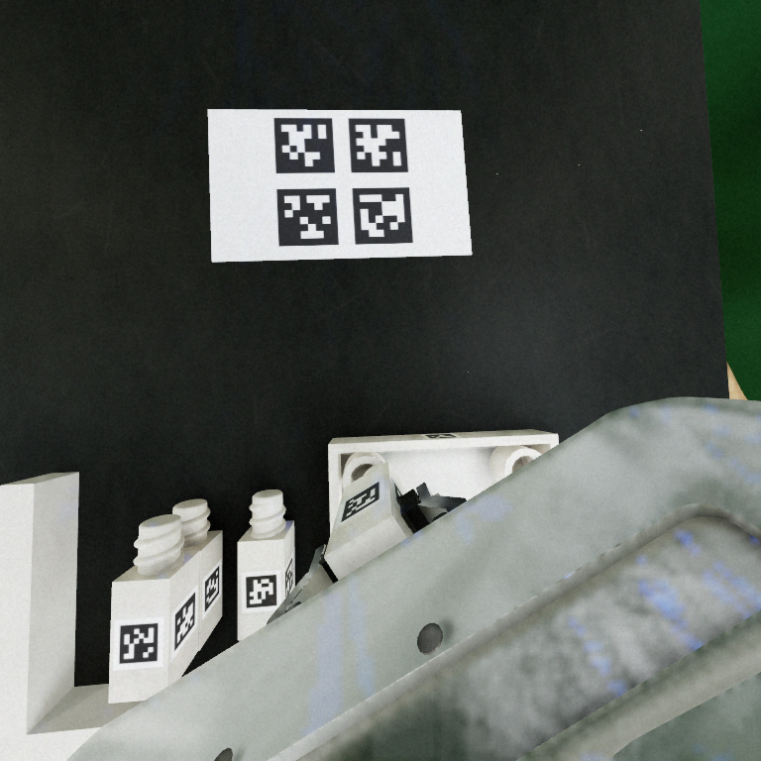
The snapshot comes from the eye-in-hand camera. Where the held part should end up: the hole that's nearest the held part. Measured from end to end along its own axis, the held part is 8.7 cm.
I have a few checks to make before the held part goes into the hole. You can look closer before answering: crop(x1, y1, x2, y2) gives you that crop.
crop(320, 450, 440, 570)
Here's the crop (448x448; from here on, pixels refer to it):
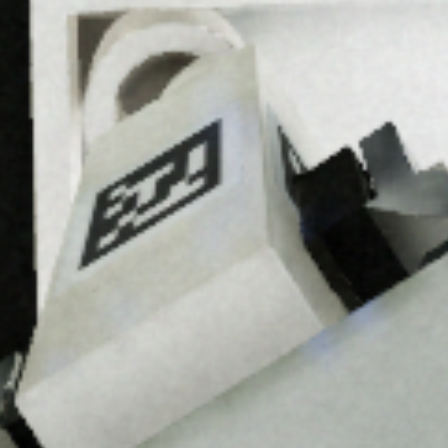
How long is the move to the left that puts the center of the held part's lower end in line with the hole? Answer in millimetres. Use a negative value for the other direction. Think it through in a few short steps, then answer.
Leading end at [222, 107], hole at [179, 114]
Gap along the axis ≈ 2.7 mm
Pushed straight in, it lands at [221, 103]
Its miss has a component of 43.7 px to the right
Scale that way ≈ 5.55 px/mm
Offset = 43.7 / 5.55 = 7.9 mm
Final answer: +7.9
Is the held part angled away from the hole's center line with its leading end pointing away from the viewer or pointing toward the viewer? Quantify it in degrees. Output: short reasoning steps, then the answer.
If it were straight, the held part would be seen about 16° from end-on
It's seen about 21° from end-on
Its rear end leans 21 - 16 = 5° away from the viewer, so its leading end points toward the viewer
Final answer: 5° toward
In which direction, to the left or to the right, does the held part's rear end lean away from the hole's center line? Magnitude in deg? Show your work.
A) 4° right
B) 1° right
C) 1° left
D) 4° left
Leading end at [222, 107]
50 mm back along its center line: [221, 252]
If it were straight, that would be at [244, 211]
The difference has a component of 28.0 px to the left
At about 7.55 px/mm, that's 28.0 / 7.55 = 3.7 mm
Its rear end leans asin(3.7 / 50) = 4° that way, so its leading end points to the right
Final answer: D
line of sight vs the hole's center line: 16°
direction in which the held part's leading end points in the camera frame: [0.00, -0.05, 1.00]
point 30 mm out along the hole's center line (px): [182, 169]
